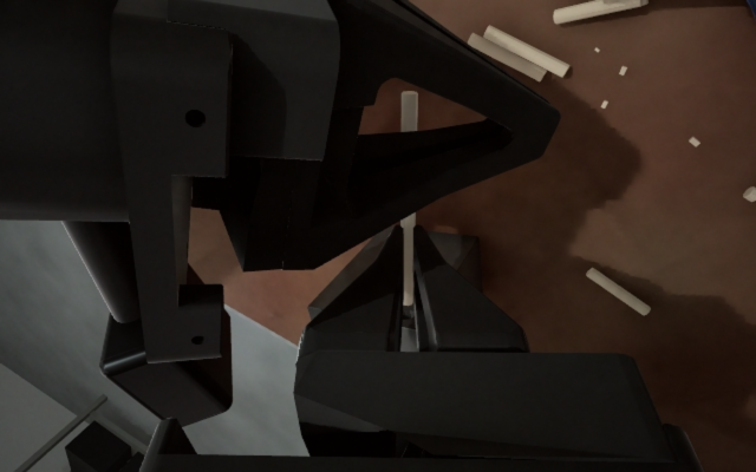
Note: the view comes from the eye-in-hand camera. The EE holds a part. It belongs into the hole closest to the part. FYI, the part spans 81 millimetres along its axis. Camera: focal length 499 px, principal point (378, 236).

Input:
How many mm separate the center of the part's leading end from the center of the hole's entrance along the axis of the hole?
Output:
2.5 mm
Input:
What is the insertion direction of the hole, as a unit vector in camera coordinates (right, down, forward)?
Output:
[0.16, 0.86, 0.48]
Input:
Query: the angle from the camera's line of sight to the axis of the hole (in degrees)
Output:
52
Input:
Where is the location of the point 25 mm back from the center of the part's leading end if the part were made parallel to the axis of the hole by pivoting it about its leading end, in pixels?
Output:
(398, 247)
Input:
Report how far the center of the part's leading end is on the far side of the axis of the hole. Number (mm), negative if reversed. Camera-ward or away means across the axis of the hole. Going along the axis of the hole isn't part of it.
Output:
+4.0
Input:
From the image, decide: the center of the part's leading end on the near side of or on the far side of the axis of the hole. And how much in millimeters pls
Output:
4.0 mm to the far side
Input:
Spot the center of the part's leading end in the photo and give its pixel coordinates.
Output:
(406, 302)
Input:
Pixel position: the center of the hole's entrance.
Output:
(406, 314)
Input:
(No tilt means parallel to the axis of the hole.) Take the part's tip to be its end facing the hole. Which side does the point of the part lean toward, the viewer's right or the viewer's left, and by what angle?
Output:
The viewer's left, 8°
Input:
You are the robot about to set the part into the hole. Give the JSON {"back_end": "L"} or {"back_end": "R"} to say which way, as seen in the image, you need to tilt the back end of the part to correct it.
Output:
{"back_end": "L"}
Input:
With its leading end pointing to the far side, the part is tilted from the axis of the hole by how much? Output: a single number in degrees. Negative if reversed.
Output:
+3
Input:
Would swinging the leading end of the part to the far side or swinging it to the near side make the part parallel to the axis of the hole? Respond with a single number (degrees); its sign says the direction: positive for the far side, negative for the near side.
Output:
-3
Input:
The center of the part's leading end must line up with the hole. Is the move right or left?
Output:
Left
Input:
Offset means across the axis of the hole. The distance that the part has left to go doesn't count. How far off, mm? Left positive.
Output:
-0.9 mm
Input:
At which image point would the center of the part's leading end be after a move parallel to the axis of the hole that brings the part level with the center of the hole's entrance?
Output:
(407, 307)
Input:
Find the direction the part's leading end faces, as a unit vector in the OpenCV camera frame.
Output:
[0.02, 0.85, 0.53]
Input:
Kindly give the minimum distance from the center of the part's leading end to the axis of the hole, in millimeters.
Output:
4.1
